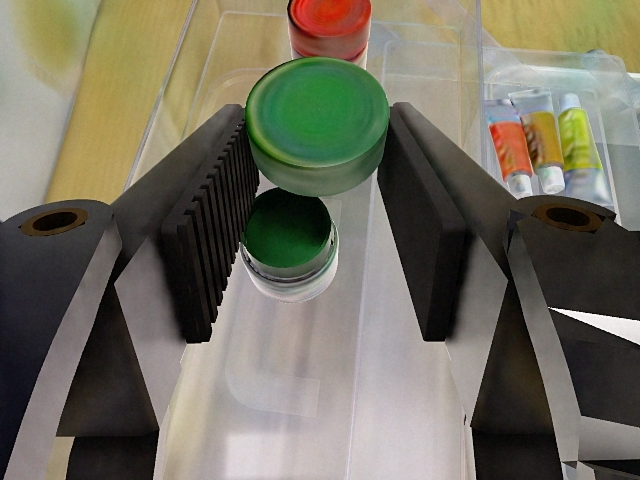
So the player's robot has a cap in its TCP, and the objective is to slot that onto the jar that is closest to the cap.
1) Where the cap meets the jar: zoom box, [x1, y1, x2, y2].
[240, 50, 510, 320]
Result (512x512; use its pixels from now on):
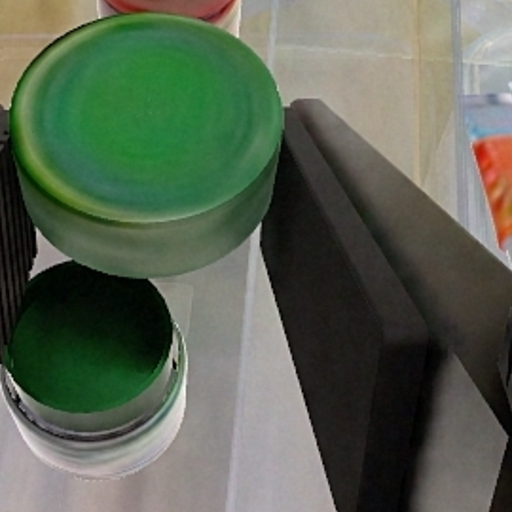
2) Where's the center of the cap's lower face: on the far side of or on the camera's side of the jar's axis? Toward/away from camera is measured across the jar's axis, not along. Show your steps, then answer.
Lower end at (147, 171), jar at (86, 332)
Gap along the axis ≈ 29.4 mm
Pushed straight on, it lands at (152, 282)
Its miss has a component of 41.8 px away from the camera
Scale that way ≈ 5.38 px/mm
Offset = 41.8 / 5.38 = 7.8 mm
=> Far side
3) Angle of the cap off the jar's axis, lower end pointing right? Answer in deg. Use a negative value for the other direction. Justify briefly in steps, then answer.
Lower end at (147, 171)
10 mm back along its center line: (145, 118)
If it were straight, that would be at (145, 119)
The difference has a component of 0.5 px right
At about 8.21 px/mm, that's 0.5 / 8.21 = 0.1 mm
Its top leans asin(0.1 / 10) = 1° that way, so its lower end points left
=> -1
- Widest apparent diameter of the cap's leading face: 254 px
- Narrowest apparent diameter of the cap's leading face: 203 px
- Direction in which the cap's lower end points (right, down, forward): [0.02, 0.43, 0.90]
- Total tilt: 1°
